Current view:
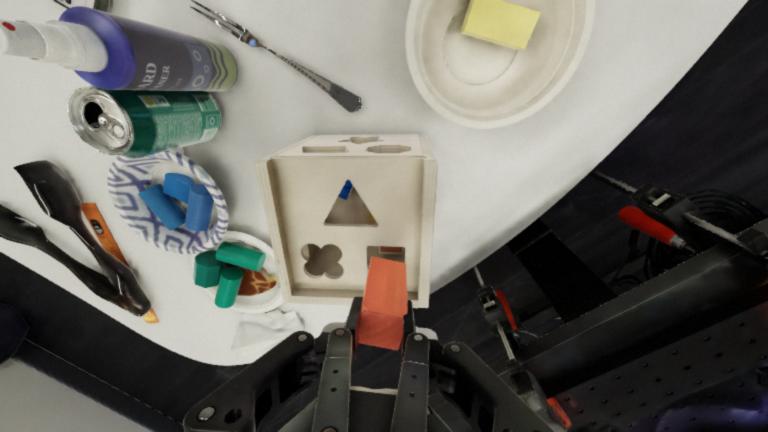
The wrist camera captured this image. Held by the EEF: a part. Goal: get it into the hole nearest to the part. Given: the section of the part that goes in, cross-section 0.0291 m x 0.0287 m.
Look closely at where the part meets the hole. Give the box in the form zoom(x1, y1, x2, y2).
zoom(310, 160, 490, 340)
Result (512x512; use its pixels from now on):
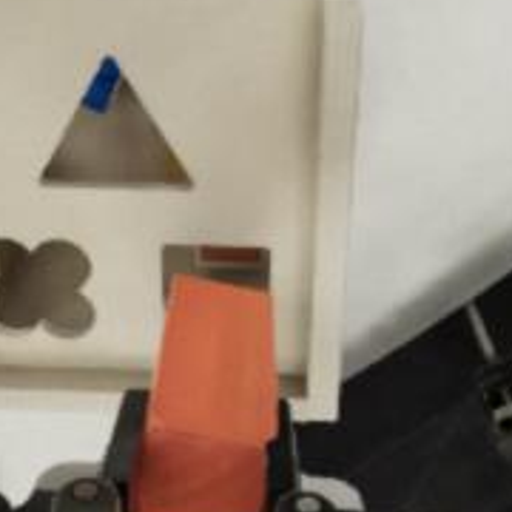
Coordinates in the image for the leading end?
(214,323)
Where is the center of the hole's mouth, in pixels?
(216,292)
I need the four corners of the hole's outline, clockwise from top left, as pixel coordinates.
(160,244), (270,247), (268,338), (165,334)
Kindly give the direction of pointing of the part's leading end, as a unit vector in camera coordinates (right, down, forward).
[0.05, -0.41, 0.91]
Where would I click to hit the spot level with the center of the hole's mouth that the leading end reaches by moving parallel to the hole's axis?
(220,273)
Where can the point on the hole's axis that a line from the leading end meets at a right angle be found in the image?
(209,343)
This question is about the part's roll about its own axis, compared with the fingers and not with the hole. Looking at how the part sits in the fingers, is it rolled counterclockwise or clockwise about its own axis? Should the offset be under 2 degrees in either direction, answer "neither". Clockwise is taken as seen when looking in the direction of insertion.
Clockwise
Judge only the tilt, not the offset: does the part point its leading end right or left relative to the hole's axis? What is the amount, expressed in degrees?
Left, 2 degrees
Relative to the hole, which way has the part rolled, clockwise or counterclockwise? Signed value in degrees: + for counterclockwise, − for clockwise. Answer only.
-12
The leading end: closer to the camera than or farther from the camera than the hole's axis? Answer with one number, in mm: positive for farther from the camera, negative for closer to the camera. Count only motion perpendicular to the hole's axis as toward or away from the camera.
-8
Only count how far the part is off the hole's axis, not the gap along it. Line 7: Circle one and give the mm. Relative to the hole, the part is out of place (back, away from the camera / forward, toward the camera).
Forward, toward the camera, 8 mm
